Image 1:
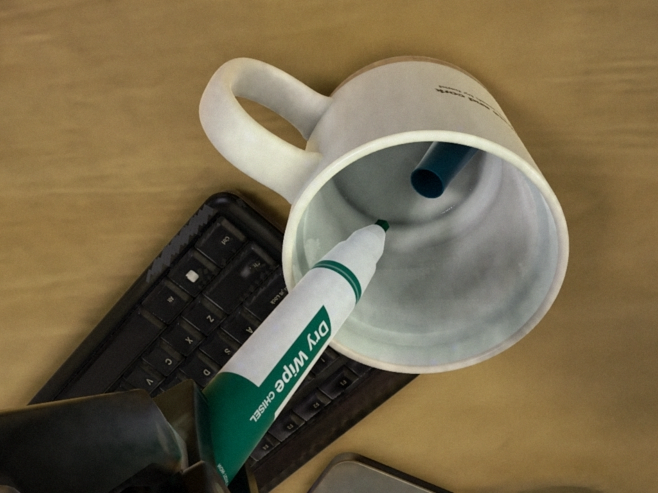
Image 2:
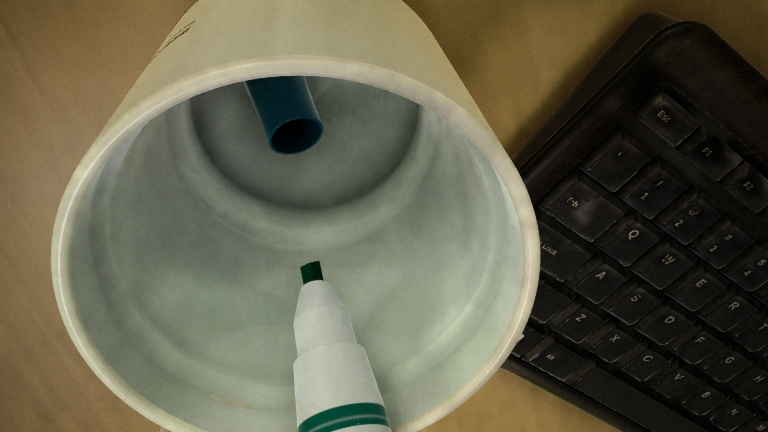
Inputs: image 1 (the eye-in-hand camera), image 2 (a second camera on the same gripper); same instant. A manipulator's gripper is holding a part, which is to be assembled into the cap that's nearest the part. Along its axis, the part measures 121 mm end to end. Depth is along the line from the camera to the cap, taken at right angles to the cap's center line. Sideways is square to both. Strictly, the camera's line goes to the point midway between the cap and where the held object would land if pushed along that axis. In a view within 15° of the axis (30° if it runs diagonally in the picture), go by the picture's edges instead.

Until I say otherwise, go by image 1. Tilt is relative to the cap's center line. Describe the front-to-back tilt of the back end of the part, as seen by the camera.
Leaning toward the camera

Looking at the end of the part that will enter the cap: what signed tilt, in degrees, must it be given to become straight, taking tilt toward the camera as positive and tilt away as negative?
8°

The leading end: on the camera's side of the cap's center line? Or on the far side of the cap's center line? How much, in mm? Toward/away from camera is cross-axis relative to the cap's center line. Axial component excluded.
5.7 mm to the camera's side

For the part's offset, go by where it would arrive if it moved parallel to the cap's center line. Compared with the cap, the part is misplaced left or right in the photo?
Left

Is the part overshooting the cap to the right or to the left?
left
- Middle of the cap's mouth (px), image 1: (427, 183)
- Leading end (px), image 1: (383, 221)
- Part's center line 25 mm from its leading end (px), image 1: (351, 261)
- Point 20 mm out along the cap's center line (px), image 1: (404, 213)
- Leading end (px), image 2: (310, 260)
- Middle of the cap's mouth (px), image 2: (296, 136)
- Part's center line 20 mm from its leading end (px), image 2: (327, 339)
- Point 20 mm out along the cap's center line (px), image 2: (320, 198)
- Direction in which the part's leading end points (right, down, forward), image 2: [-0.23, -0.80, 0.55]
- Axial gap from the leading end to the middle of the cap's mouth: 34.6 mm
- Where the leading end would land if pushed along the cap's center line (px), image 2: (269, 145)
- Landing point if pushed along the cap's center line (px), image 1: (425, 168)

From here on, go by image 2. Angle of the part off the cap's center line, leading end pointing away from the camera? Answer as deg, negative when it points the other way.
4

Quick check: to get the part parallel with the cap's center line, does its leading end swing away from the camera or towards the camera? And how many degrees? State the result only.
4 degrees towards
